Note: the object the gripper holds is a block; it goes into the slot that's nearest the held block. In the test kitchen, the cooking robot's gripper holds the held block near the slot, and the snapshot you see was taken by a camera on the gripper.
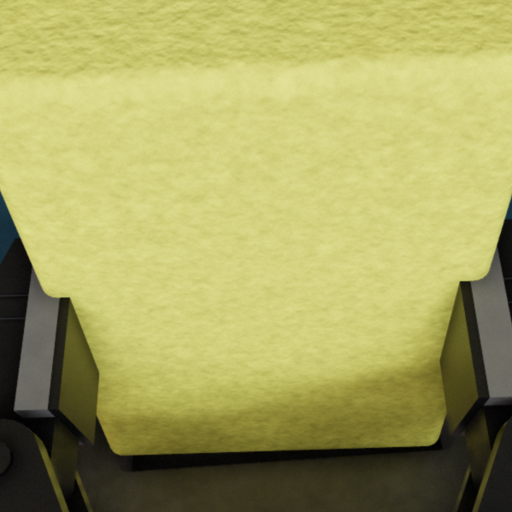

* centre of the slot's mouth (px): [279, 396]
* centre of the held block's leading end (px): [272, 399]
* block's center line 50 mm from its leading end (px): [263, 256]
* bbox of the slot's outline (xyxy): [114, 327, 458, 472]
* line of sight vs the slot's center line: 28.5°
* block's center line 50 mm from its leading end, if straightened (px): [254, 261]
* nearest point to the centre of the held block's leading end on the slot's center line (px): [279, 392]
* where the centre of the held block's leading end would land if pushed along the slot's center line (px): [272, 403]
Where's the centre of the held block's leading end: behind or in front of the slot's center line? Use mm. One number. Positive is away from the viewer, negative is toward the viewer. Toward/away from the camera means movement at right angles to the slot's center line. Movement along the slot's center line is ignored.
-2
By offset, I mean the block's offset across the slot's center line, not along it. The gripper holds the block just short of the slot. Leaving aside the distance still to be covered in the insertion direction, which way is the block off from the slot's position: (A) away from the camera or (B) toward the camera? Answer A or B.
B
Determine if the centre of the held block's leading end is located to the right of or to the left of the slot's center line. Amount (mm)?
left, 2 mm
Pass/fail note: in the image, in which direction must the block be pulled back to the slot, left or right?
Right
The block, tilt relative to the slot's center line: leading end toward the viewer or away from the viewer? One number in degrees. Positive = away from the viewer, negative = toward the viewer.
-0.9
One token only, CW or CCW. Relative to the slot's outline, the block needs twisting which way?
CCW
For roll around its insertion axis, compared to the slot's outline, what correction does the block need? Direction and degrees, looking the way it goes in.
Counterclockwise 1.6°
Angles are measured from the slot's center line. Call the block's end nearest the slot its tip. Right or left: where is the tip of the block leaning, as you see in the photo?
left
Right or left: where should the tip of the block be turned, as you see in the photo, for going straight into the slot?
right
